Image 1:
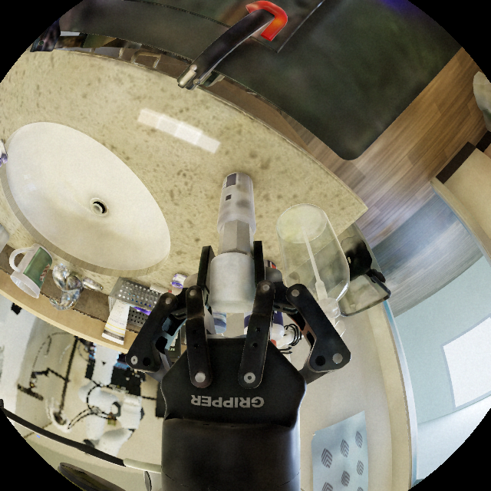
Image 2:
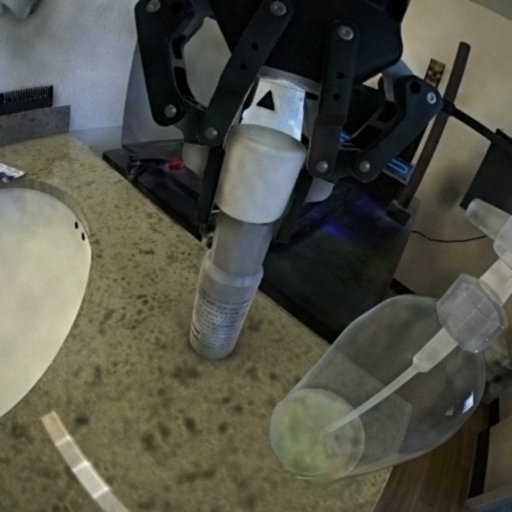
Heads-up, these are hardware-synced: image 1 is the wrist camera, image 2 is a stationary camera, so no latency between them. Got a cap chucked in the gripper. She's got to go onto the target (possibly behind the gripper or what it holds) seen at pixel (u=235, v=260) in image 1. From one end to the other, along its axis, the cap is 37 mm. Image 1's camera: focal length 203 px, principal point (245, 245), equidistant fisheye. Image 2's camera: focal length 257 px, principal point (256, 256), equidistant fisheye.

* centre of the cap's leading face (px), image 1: (233, 263)
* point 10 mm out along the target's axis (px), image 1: (235, 270)
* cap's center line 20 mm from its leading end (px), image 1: (232, 286)
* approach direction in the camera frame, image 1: [-0.01, -0.74, 0.67]
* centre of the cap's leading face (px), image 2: (247, 203)
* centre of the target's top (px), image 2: (250, 209)
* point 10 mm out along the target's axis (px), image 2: (255, 192)
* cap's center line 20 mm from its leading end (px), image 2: (258, 168)
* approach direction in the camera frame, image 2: [-0.27, 0.77, 0.58]
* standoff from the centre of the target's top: 0.0028 m
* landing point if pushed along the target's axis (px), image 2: (246, 208)
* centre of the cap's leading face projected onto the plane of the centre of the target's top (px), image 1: (233, 260)
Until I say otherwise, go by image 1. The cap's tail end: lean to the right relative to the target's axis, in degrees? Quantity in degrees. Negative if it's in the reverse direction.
1
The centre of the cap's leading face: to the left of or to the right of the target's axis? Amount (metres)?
0.0021 m left
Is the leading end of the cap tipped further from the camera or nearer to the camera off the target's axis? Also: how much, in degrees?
8° nearer
